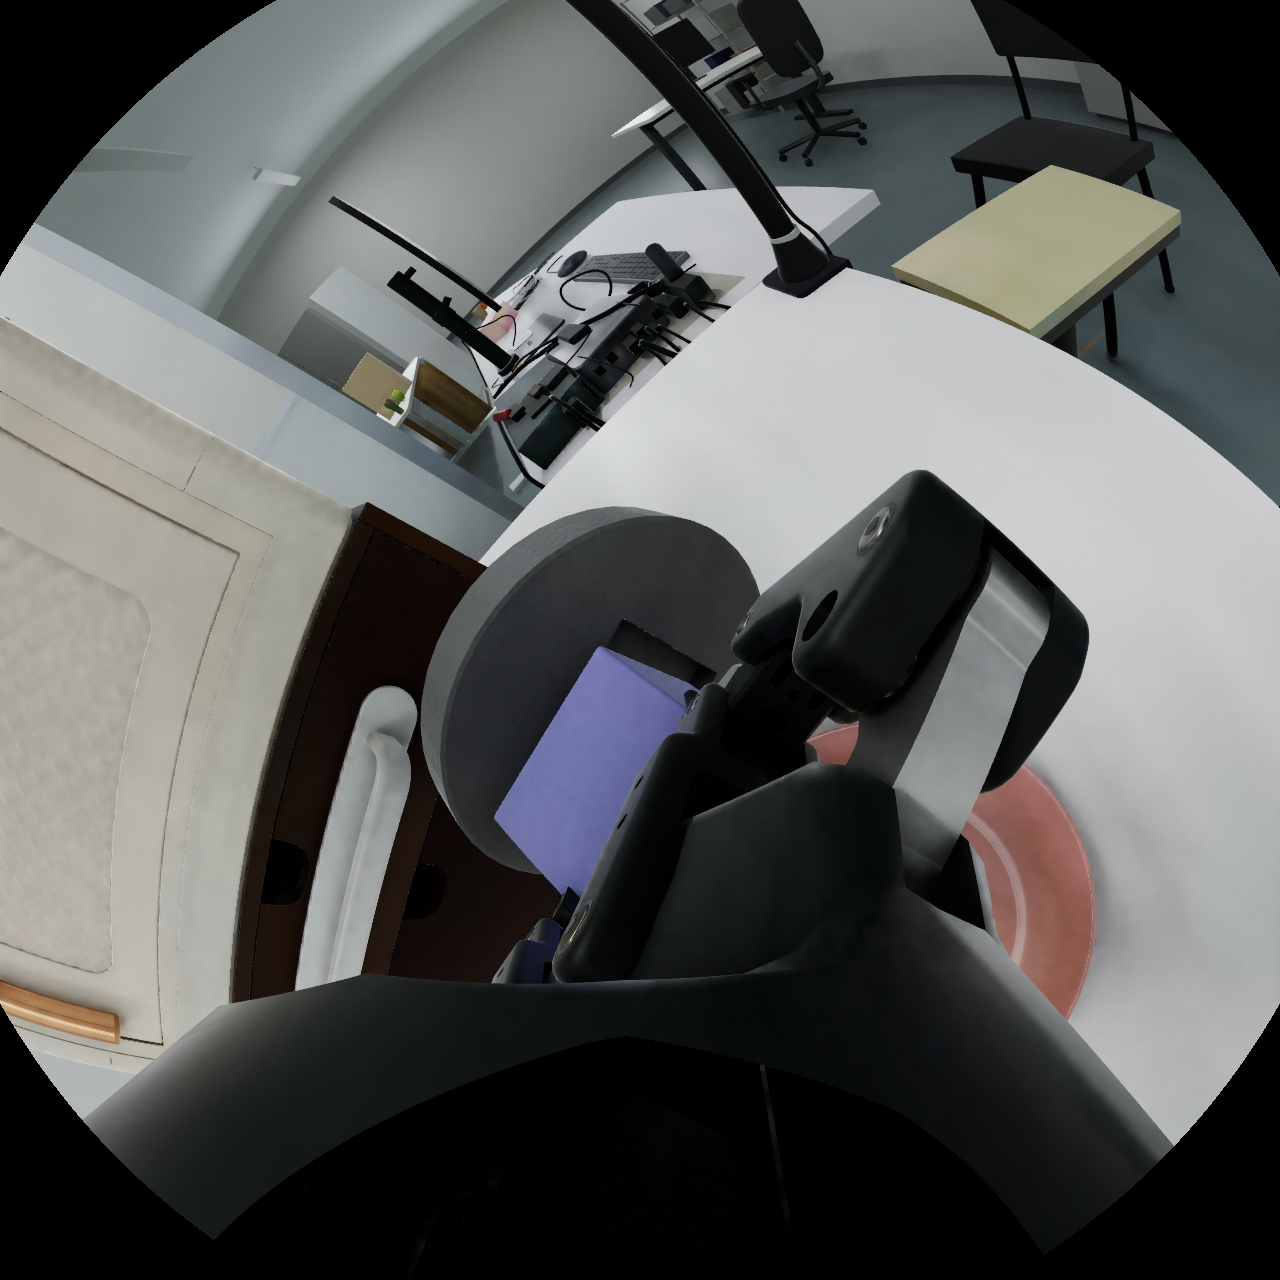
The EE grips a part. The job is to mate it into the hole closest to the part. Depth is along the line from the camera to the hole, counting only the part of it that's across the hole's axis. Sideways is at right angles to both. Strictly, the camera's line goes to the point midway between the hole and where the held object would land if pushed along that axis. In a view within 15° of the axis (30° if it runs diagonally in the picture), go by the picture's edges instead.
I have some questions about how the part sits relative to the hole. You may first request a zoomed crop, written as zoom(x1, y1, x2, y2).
zoom(260, 380, 780, 900)
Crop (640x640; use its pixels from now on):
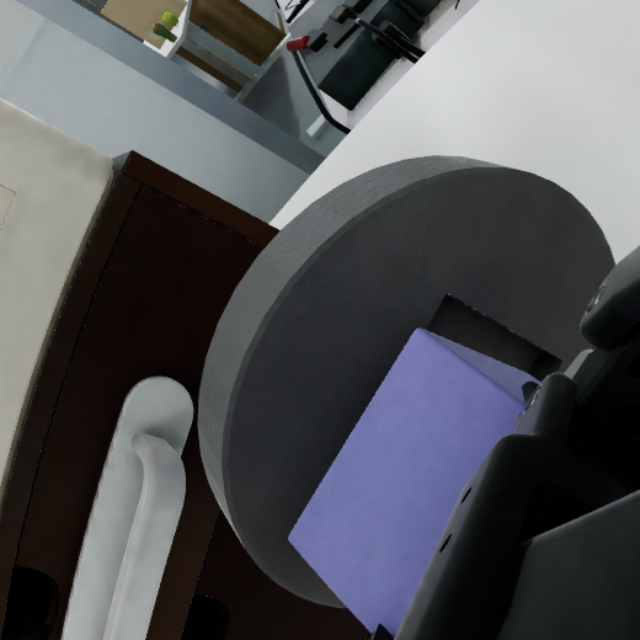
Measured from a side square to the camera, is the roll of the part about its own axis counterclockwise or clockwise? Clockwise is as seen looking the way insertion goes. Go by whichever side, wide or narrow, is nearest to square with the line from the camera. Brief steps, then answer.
Across its leading end, its midline runs from x=362, y=534 to x=480, y=352
Square to the camera, that would run from x=343, y=531 to x=493, y=363
So it's rolled about 18° counterclockwise
Final answer: counterclockwise
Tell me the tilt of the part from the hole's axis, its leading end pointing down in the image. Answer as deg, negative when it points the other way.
-1
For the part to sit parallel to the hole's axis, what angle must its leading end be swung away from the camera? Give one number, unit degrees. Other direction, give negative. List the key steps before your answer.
If it were straight, the part would be seen about 48° from end-on
It's seen about 62° from end-on
Its tail end leans 62 - 48 = 14° away from the camera, so its leading end points toward the camera
Final answer: 14
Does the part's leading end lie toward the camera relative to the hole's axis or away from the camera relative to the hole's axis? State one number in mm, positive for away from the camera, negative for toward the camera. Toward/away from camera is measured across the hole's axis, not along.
-24.0
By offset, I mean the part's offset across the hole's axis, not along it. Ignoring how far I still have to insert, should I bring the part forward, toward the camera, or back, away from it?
I should bring it back.
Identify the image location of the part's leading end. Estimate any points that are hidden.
x=418, y=447
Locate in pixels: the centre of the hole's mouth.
x=463, y=417
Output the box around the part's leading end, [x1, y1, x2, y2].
[284, 324, 526, 538]
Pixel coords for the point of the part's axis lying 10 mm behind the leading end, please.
x=445, y=471
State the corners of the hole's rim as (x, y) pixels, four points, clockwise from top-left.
x=446, y=292, x=563, y=360, x=476, y=511, x=340, y=484
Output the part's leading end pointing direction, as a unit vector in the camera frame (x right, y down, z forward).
[-0.70, -0.48, 0.52]
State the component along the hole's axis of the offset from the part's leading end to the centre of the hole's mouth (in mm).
15.1 mm
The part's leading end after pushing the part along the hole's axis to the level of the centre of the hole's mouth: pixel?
x=387, y=421
